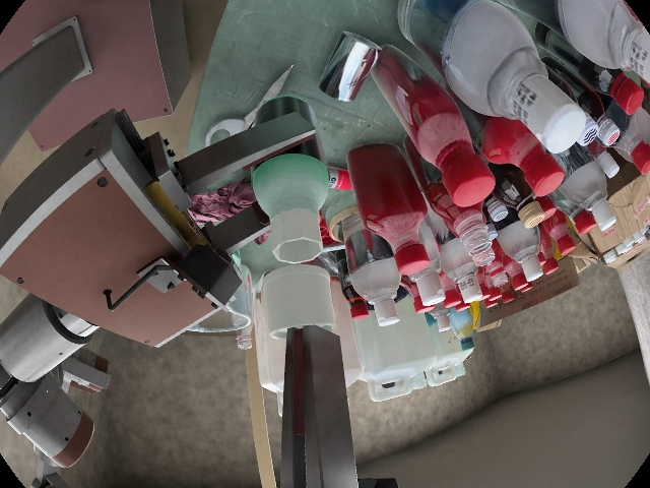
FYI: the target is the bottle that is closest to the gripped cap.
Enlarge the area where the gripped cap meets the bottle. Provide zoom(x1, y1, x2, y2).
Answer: zoom(200, 200, 360, 360)
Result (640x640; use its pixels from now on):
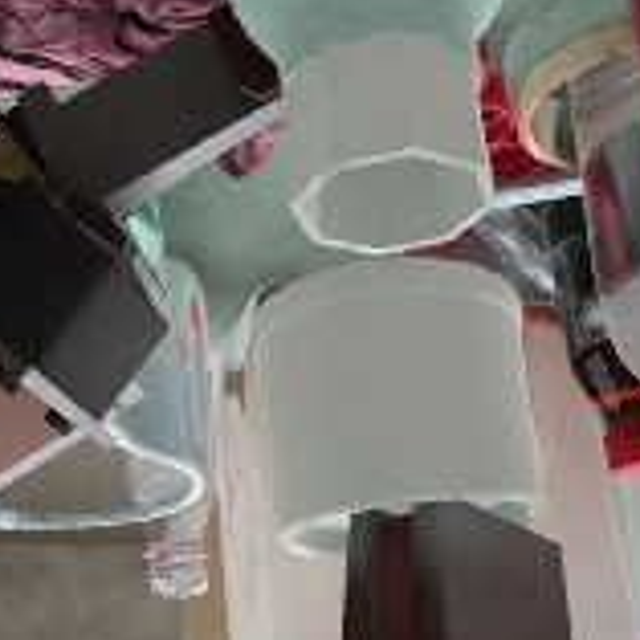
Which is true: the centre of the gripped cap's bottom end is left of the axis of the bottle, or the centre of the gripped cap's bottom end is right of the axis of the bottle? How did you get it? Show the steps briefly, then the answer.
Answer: Leading end at x=384, y=311, bottle at x=394, y=206
Gap along the axis ≈ 13.7 mm
Pushed straight on, it lands at x=372, y=208
Its miss has a component of 22.2 px left
Scale that way ≈ 8.21 px/mm
Offset = 22.2 / 8.21 = 2.7 mm
Answer: left
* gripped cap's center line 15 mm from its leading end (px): x=399, y=434
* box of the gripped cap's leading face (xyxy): [249, 249, 517, 360]
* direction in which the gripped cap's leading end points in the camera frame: [-0.16, -0.85, 0.50]
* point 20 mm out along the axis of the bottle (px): x=413, y=359
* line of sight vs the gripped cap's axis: 66°
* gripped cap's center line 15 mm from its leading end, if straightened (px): x=398, y=434
